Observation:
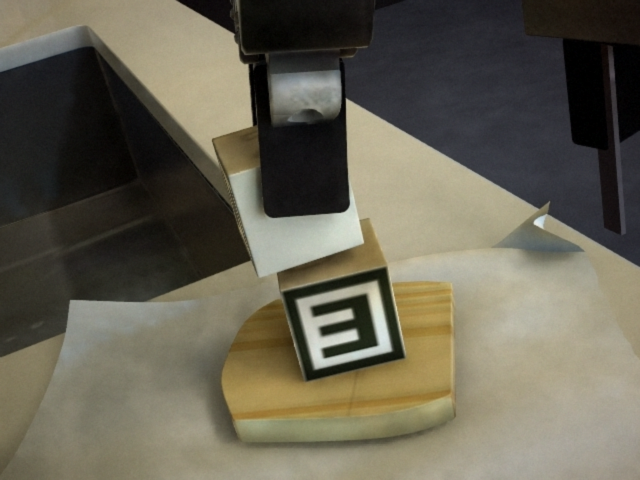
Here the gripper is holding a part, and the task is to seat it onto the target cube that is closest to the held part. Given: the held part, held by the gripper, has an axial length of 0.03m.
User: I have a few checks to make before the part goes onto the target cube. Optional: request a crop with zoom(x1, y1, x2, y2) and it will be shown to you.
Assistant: zoom(170, 110, 460, 400)
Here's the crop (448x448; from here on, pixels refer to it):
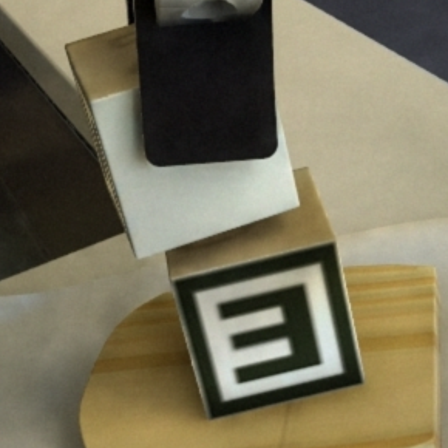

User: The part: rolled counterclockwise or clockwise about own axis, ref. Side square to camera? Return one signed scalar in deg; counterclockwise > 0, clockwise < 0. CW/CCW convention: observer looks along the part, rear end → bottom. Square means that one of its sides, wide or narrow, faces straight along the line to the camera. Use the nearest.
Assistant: 6

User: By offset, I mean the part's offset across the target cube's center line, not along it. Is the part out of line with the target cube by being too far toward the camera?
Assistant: No

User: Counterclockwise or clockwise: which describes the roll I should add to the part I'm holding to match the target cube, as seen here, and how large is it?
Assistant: Clockwise, 8°.

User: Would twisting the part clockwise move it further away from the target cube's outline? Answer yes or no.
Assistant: No

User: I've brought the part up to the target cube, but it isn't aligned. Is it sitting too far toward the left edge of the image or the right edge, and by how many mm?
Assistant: The left edge, 6.4 mm

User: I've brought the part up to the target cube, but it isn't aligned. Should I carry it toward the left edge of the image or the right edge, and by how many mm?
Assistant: The right edge, 6.4 mm

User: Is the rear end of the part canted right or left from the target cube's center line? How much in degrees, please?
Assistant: 0 deg

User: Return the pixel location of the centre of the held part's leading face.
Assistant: [200, 198]

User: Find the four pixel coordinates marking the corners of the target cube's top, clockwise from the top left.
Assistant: [156, 201], [309, 163], [337, 238], [167, 280]

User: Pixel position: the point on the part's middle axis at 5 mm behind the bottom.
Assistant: [193, 174]

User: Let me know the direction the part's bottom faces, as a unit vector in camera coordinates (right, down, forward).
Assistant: [0.22, 0.86, 0.46]

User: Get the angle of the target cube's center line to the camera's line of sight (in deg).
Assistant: 62

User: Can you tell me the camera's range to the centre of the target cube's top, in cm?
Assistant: 24.2 cm

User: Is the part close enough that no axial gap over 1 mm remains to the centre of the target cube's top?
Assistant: No

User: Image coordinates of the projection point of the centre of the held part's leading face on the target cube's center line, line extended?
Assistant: [237, 199]

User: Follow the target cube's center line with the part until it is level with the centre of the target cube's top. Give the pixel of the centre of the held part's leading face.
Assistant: [205, 217]
